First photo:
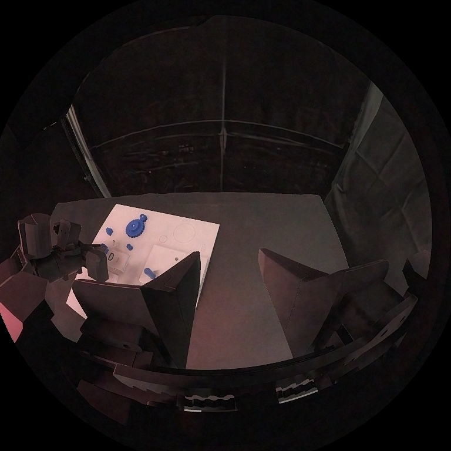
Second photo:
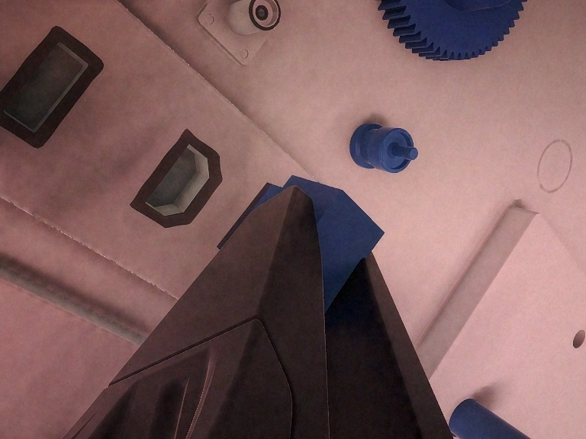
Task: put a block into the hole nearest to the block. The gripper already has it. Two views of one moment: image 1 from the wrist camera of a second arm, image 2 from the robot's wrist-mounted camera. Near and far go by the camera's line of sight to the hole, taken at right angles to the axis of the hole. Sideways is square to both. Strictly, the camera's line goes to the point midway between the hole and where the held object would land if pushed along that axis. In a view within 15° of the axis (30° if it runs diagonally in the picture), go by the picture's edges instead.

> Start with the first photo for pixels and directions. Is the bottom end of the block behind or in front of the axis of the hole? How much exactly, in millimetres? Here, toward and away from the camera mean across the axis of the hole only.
in front, 5.6 mm
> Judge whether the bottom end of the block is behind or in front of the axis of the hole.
in front
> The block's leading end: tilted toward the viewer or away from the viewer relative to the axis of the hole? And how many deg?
toward, 1 degree
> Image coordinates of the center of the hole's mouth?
(111, 256)
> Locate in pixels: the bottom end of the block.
(106, 251)
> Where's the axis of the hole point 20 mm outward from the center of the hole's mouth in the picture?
(107, 253)
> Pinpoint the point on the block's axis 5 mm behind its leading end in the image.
(105, 251)
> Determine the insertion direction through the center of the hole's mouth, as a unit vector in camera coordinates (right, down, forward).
[-0.03, 0.56, 0.82]
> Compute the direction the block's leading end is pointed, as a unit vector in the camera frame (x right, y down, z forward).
[-0.03, 0.58, 0.81]
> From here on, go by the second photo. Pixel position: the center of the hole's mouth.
(182, 184)
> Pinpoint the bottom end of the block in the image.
(255, 225)
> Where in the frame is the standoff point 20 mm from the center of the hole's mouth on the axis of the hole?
(209, 200)
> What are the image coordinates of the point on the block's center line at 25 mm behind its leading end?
(320, 259)
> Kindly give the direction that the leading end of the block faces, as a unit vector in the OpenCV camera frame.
[-0.49, -0.21, 0.85]
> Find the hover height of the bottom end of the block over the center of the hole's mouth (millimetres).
33.1 mm
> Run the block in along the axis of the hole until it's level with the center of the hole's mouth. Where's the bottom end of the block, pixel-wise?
(202, 194)
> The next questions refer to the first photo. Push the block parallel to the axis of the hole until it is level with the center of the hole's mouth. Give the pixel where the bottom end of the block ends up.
(112, 257)
